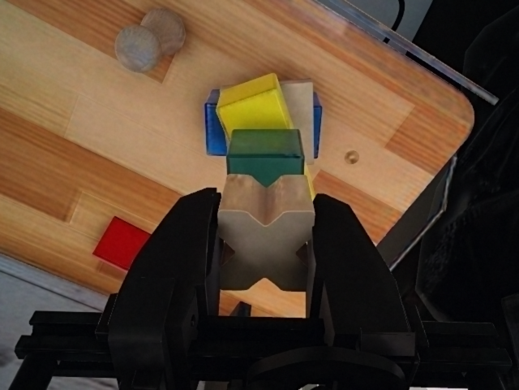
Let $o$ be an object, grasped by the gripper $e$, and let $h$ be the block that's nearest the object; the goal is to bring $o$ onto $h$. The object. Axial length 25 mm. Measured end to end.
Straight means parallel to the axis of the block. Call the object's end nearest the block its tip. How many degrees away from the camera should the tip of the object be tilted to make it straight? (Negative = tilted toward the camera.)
-4°
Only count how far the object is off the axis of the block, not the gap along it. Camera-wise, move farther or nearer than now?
Farther
